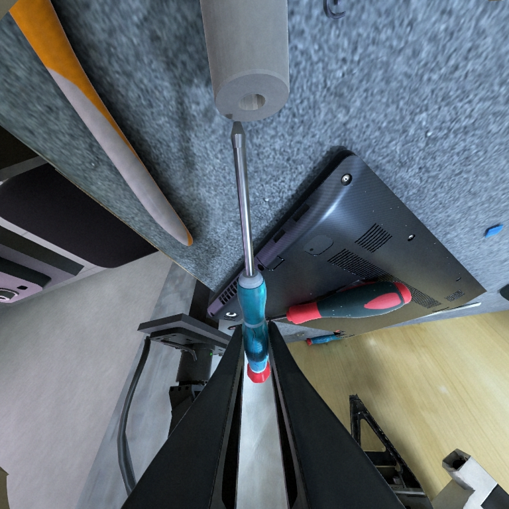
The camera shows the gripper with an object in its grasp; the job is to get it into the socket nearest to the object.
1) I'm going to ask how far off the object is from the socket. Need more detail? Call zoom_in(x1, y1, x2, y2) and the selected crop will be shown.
zoom_in(130, 60, 300, 230)
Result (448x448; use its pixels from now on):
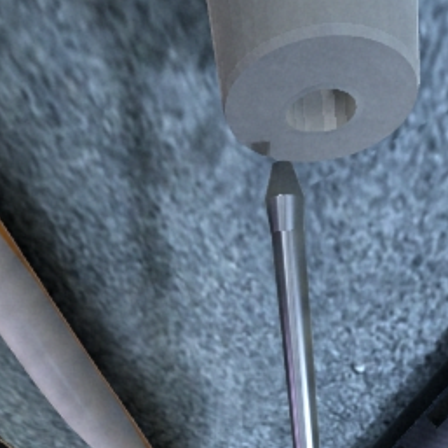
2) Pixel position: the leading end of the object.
[281, 162]
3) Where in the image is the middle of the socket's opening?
[321, 112]
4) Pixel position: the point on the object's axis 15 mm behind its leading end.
[297, 321]
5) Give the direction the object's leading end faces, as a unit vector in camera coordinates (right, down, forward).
[-0.07, -0.87, -0.49]
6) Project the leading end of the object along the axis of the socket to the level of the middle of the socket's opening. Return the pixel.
[277, 127]
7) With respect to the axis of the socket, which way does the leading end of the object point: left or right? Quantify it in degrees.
1° right
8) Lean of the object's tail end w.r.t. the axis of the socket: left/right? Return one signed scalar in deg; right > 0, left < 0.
-1
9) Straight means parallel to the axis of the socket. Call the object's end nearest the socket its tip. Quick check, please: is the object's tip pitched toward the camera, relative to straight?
Yes
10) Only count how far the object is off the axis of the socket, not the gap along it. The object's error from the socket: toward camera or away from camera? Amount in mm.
Away from camera, 1.6 mm.
